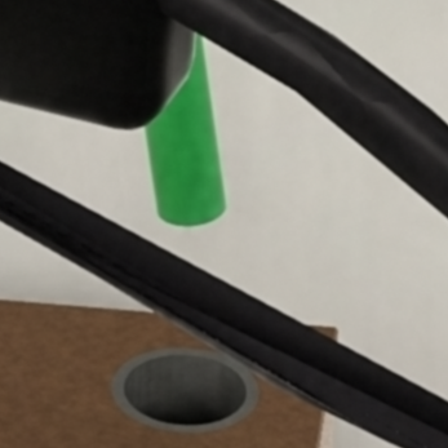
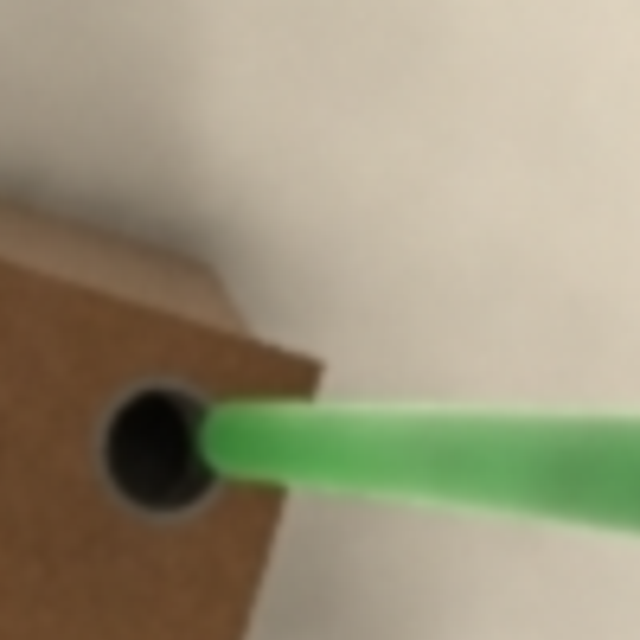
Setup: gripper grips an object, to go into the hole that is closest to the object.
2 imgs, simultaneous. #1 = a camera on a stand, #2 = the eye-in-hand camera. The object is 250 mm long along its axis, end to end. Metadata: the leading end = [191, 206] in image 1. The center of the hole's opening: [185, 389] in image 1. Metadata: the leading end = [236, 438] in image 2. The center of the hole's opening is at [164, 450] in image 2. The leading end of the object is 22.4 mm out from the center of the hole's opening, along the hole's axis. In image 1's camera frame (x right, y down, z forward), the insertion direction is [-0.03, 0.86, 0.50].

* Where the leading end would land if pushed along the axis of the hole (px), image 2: [168, 430]
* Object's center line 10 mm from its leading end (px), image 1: [181, 128]
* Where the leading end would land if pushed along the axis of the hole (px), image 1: [186, 378]
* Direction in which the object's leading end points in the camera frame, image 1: [0.10, 0.86, 0.50]
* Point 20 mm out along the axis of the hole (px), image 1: [189, 236]
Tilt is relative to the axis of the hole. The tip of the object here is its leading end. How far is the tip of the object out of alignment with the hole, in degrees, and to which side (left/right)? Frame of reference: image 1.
7 degrees, right
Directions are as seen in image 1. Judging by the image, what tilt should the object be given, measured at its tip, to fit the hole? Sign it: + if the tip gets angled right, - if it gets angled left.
-7°
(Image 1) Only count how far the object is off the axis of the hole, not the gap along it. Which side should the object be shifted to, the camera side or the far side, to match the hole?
The camera side, 2 mm.
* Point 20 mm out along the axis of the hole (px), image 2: [224, 459]
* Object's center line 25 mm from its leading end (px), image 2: [291, 444]
